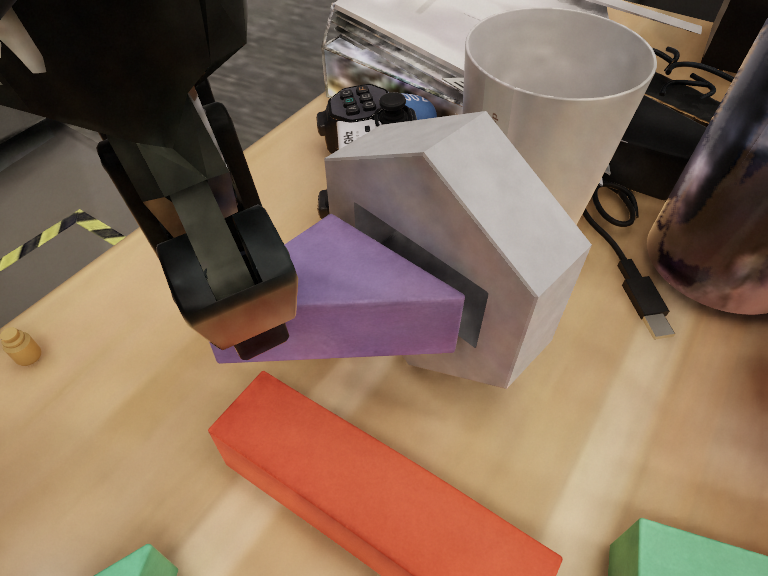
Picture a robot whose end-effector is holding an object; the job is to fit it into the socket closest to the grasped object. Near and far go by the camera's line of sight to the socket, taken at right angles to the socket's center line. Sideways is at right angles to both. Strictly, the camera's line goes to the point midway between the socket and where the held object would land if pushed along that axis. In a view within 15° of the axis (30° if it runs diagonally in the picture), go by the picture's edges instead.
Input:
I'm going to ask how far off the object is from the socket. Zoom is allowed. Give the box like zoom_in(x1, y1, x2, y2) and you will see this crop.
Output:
zoom_in(140, 20, 570, 450)
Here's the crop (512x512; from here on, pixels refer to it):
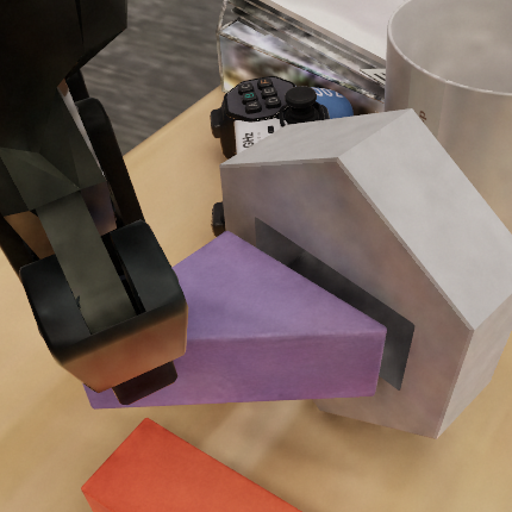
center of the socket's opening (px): [326, 303]

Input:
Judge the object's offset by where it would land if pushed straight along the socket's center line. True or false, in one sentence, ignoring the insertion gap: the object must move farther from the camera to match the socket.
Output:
False, it must not move farther from the camera.

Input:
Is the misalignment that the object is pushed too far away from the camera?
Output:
Yes
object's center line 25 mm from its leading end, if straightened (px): [253, 348]
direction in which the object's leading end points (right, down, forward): [0.65, -0.56, 0.51]
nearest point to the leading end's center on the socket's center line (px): [312, 314]

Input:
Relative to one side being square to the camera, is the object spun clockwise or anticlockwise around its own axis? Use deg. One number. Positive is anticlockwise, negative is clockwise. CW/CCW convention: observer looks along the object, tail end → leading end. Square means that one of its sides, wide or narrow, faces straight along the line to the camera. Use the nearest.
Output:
29
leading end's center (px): [301, 310]
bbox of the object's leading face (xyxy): [227, 227, 389, 393]
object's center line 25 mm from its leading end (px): [256, 349]

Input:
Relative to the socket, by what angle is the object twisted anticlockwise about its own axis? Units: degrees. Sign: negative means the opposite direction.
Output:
1

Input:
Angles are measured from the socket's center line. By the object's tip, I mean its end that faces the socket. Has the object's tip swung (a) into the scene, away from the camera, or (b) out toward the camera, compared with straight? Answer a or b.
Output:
a

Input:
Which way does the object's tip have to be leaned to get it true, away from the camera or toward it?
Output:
Toward
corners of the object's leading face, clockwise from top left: [227, 227], [389, 326], [376, 393], [232, 297]

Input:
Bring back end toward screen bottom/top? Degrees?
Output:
Toward screen top, 2°

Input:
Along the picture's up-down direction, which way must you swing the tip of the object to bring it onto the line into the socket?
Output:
Downward
